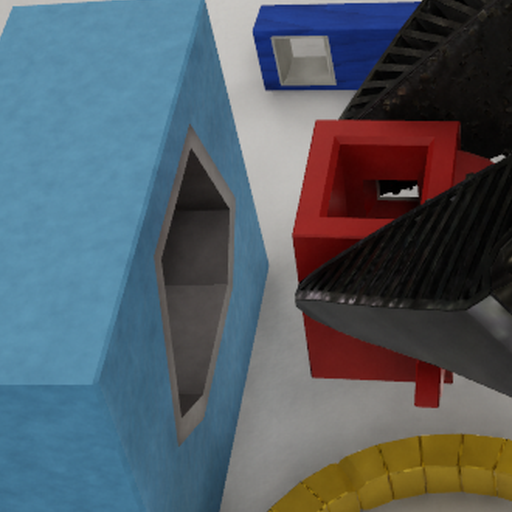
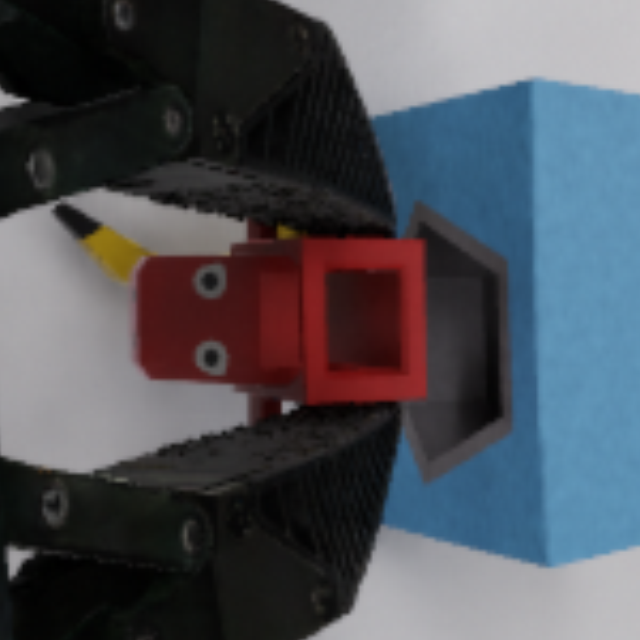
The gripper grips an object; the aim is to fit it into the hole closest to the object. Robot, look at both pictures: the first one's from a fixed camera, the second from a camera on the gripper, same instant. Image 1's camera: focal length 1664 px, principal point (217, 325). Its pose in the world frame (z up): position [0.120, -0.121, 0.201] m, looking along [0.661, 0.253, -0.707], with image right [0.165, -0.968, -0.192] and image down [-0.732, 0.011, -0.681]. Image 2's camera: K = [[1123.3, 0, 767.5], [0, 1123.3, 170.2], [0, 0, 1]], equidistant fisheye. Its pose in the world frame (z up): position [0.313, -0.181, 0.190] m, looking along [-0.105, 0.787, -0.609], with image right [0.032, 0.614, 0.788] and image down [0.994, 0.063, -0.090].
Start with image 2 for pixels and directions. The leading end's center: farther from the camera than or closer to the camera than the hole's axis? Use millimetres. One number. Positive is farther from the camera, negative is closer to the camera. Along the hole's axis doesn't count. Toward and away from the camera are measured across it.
-11
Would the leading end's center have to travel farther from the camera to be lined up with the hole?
yes
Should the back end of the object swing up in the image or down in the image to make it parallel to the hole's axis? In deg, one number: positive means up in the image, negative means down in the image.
-1
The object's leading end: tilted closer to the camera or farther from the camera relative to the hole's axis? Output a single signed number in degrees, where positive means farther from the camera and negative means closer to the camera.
-4
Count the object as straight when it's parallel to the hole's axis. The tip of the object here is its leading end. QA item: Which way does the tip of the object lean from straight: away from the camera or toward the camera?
The tip leans 4° toward the camera.
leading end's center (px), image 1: (313, 250)
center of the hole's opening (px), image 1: (196, 272)
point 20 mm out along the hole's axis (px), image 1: (306, 270)
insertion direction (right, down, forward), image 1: [-0.97, 0.01, 0.25]
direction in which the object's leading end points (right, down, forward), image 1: [-0.98, -0.04, 0.21]
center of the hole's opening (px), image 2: (448, 343)
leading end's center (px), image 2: (380, 318)
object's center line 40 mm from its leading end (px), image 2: (180, 318)
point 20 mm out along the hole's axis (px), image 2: (367, 347)
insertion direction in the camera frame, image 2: [0.61, 0.06, 0.79]
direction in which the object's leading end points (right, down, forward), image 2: [0.66, 0.06, 0.75]
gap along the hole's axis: 24 mm
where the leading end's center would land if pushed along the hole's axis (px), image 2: (478, 315)
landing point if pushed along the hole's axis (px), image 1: (178, 253)
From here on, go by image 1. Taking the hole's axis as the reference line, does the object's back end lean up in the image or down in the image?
down
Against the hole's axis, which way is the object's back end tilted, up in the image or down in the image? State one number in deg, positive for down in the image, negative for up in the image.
3
